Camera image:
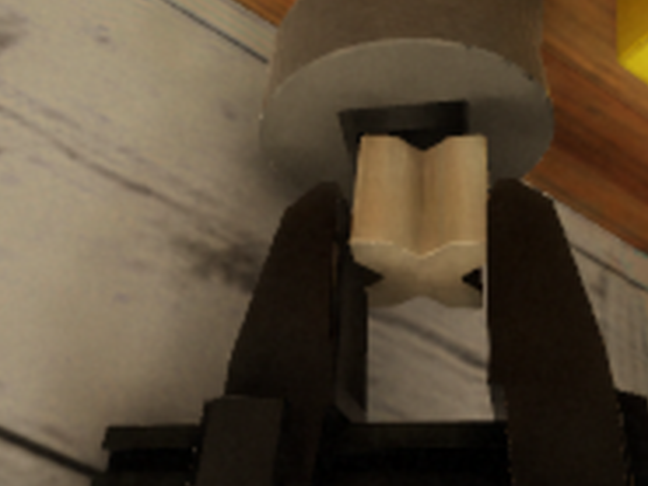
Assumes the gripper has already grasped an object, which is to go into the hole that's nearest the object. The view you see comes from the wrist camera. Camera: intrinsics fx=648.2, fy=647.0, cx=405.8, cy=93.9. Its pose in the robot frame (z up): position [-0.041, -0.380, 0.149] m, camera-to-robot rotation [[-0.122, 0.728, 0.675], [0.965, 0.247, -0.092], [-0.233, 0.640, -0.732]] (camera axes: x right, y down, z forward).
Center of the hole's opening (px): (407, 143)
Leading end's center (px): (423, 172)
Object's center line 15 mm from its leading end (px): (421, 233)
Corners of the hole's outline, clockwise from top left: (336, 109), (469, 99), (470, 172), (355, 181)
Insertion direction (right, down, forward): [-0.03, -0.77, 0.64]
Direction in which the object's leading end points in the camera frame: [0.04, -0.71, 0.70]
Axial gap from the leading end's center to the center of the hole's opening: 11.5 mm
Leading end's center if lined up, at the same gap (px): (409, 186)
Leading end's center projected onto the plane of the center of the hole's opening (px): (420, 128)
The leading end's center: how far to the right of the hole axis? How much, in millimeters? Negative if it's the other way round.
3.0
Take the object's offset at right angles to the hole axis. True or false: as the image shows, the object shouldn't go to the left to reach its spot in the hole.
False
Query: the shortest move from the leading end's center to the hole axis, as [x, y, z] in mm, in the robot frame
[5.8, -2.2, -0.1]
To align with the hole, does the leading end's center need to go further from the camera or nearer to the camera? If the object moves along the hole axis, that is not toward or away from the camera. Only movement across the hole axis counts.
Further
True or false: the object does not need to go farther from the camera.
False
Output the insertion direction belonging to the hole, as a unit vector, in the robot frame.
[-0.12, -0.28, -0.95]
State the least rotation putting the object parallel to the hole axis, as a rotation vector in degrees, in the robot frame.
[-4, 4, -1]
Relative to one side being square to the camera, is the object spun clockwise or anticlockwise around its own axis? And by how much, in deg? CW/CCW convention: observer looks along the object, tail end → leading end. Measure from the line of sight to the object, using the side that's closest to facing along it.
1° anticlockwise
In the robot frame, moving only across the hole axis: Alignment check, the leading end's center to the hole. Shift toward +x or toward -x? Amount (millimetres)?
5.8 mm +x
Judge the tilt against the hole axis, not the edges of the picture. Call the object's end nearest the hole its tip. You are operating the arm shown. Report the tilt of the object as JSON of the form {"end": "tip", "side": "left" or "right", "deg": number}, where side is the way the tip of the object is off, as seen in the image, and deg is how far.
{"end": "tip", "side": "right", "deg": 4}
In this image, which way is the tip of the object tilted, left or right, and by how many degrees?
Right, 4 degrees
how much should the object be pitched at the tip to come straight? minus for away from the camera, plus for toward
+5°
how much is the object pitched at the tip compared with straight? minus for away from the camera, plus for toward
-5°
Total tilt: 6°
